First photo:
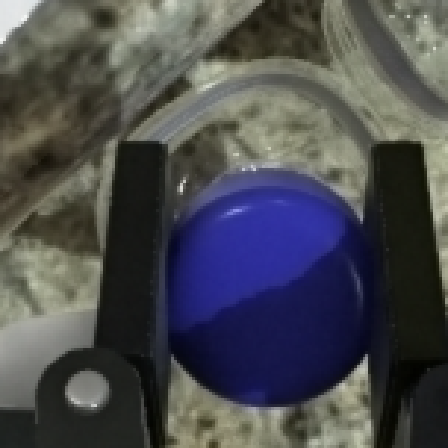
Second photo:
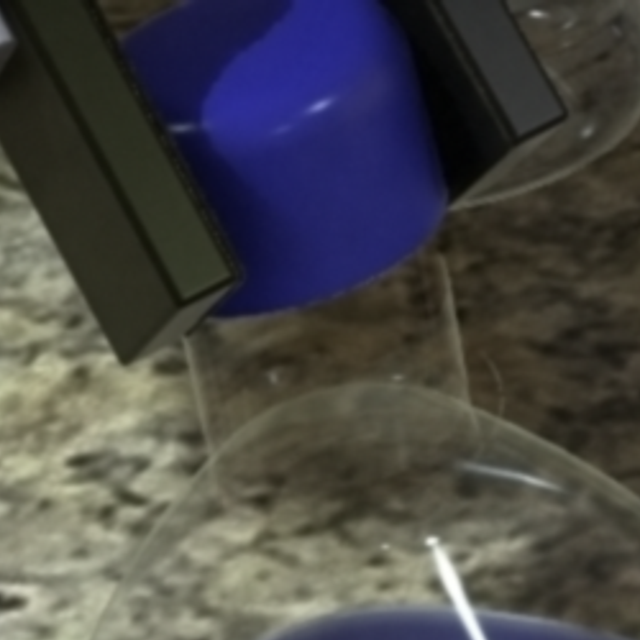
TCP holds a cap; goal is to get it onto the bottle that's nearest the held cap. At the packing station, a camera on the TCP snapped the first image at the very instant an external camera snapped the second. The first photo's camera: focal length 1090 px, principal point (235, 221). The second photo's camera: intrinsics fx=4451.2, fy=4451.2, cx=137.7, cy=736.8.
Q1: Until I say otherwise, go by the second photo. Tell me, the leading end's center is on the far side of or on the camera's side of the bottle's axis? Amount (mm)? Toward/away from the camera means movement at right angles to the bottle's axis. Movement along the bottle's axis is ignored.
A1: far side, 3.8 mm
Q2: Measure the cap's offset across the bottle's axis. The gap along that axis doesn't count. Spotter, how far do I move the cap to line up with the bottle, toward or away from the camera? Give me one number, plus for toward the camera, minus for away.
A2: +3.8 mm
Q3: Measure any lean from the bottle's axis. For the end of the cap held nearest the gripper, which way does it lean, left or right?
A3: left
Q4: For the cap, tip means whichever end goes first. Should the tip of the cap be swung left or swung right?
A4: It should be swung left.
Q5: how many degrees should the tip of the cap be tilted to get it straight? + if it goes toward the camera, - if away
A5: -7°
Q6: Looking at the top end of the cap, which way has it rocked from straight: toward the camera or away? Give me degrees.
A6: Away from the camera, 7°
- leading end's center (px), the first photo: (268, 271)
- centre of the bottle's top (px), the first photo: (269, 242)
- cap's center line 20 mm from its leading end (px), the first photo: (269, 306)
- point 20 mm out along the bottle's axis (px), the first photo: (272, 251)
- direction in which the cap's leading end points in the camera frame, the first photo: [0.02, -0.18, 0.98]
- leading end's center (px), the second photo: (283, 233)
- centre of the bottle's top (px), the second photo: (313, 296)
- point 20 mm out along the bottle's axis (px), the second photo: (278, 116)
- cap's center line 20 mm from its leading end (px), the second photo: (233, 41)
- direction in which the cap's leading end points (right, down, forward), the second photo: [0.24, 0.81, 0.54]
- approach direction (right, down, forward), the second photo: [0.18, 0.74, 0.64]
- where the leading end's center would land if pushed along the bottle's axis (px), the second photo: (292, 276)
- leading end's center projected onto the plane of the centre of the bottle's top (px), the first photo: (267, 269)
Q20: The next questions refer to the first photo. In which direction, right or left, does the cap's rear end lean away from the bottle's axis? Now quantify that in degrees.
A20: left, 1°
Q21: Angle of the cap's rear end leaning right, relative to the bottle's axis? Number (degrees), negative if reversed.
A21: -1
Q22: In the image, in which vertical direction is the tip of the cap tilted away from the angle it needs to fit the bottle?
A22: Up
